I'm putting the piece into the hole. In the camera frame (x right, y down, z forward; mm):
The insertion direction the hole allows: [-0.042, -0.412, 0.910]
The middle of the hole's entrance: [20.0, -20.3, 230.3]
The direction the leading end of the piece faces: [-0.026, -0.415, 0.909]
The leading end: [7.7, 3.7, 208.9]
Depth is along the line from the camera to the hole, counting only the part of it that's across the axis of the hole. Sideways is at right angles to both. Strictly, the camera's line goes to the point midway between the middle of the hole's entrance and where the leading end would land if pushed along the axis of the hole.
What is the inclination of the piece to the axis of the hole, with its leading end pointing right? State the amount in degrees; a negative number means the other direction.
1
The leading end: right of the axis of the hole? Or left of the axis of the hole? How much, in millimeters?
16.5 mm left
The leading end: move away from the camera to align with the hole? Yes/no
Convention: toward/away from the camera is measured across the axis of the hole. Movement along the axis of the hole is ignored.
No
